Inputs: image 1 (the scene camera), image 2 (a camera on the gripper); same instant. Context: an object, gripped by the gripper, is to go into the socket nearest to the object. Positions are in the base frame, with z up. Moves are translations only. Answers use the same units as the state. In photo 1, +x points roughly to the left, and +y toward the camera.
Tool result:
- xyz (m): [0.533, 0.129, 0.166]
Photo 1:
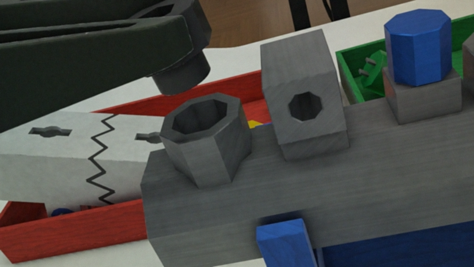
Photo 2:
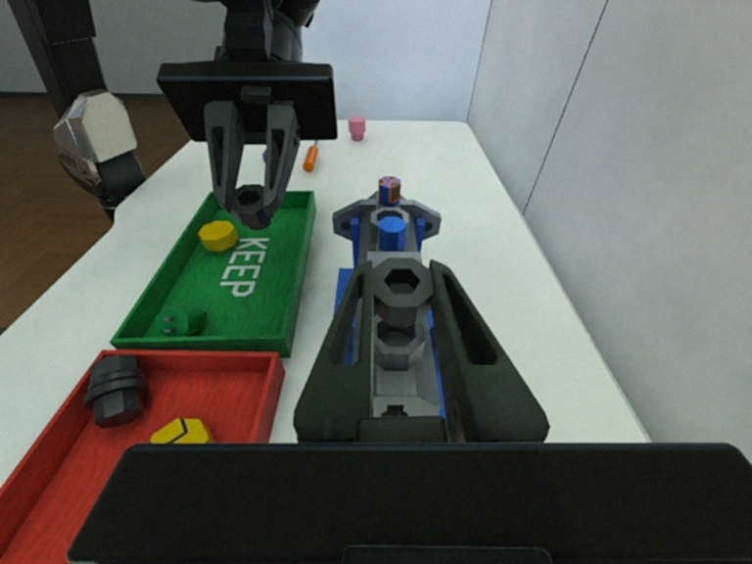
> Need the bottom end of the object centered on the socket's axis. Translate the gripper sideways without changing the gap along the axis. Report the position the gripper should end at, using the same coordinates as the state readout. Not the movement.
[0.533, 0.128, 0.166]
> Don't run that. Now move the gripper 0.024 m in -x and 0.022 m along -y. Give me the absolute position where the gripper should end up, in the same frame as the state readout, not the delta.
[0.509, 0.107, 0.166]
